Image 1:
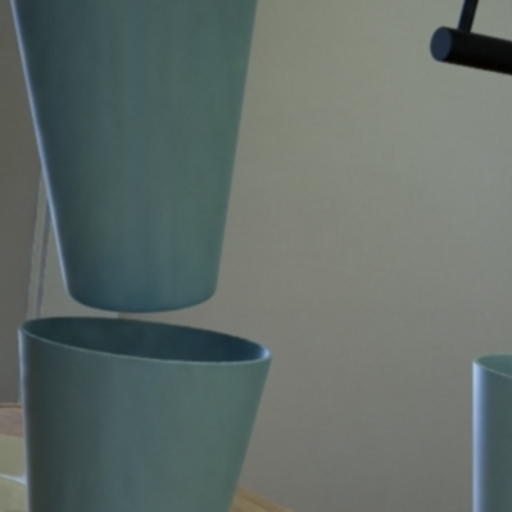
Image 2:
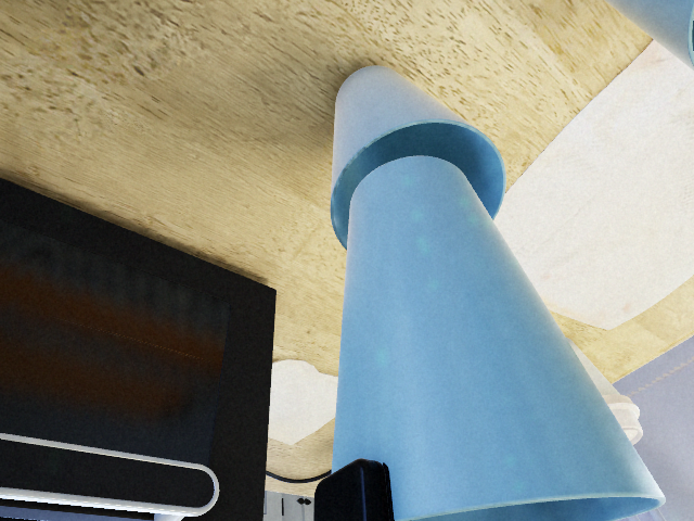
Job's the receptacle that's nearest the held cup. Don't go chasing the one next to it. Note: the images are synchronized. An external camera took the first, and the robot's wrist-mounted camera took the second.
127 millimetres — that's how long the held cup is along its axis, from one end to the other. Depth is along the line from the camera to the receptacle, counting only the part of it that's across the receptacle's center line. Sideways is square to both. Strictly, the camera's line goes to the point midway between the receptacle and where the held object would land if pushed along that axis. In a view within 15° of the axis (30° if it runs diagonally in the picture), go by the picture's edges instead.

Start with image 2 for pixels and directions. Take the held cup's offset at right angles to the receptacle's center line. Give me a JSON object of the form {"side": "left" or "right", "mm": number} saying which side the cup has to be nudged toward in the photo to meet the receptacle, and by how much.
{"side": "right", "mm": 3.5}
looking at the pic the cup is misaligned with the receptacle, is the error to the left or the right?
to the left
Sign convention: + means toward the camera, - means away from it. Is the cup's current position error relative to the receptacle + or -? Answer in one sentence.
The error is +.
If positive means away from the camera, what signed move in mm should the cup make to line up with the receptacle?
+15.7 mm
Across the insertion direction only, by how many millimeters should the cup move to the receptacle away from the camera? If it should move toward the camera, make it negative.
+15.7 mm
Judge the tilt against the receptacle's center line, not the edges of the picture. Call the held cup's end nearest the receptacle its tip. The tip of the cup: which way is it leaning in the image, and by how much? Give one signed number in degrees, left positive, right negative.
-7°
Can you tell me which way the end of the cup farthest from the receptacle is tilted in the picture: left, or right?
Left
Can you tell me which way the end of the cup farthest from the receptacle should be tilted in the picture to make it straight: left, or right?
Right
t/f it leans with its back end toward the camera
false
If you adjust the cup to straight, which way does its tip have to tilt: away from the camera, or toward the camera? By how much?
Away from the camera, 9 degrees
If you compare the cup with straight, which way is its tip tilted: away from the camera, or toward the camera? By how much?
Toward the camera, 9 degrees
